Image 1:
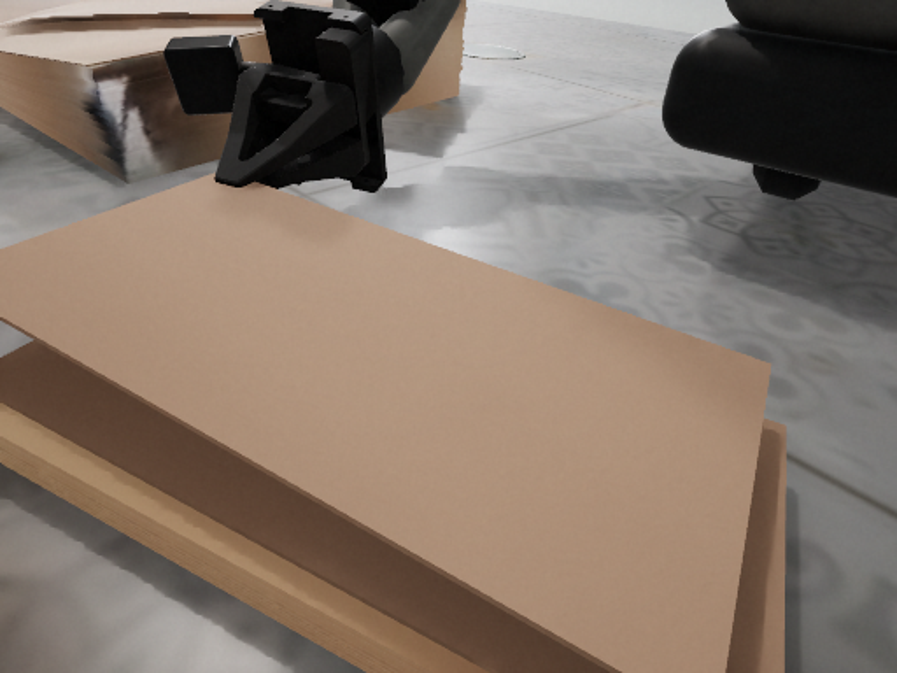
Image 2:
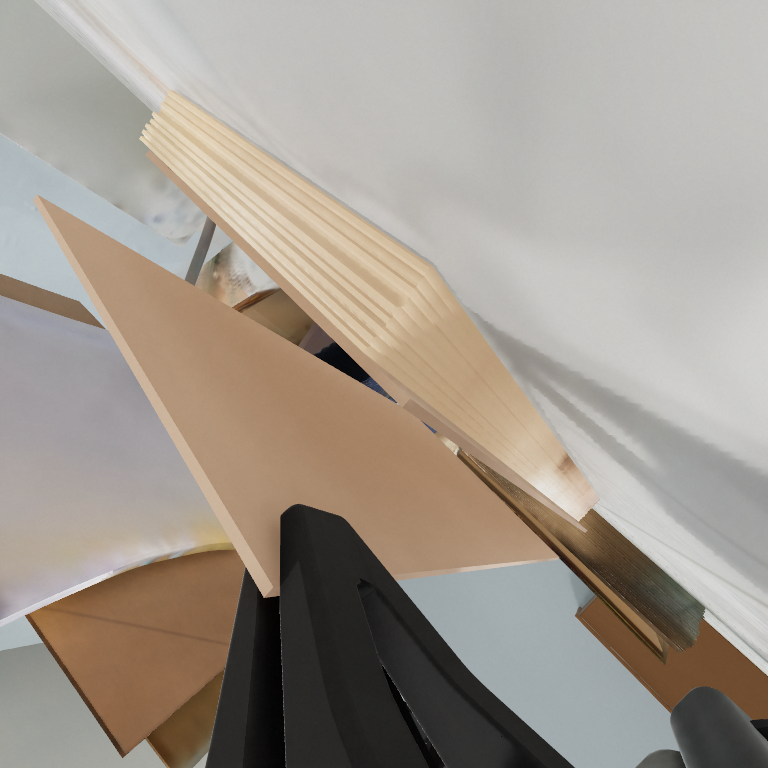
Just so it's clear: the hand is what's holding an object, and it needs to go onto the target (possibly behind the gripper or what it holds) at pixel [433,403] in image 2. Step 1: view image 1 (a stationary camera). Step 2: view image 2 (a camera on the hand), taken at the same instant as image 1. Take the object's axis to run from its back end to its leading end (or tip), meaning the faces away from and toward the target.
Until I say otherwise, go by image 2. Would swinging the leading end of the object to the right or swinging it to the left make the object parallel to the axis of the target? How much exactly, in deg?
0 degrees

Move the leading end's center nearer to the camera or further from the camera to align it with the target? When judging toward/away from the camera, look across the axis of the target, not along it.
further

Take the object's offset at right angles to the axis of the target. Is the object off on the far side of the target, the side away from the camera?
No

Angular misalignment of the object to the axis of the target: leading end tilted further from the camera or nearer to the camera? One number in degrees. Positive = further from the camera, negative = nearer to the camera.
-1

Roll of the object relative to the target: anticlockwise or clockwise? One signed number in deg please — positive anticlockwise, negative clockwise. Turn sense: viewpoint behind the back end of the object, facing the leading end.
-2
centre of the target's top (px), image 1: (386, 401)
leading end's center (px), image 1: (355, 324)
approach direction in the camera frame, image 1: [-0.08, 0.82, 0.56]
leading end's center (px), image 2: (391, 440)
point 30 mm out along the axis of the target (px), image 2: (390, 451)
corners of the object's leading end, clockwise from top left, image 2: (25, 187), (413, 413), (560, 557), (273, 586)
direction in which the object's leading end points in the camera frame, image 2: [0.65, -0.75, -0.09]
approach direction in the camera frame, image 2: [0.66, -0.75, -0.07]
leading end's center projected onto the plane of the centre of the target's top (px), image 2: (428, 400)
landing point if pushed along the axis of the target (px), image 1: (356, 377)

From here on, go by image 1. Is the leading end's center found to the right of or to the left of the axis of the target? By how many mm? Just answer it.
10.8 mm left
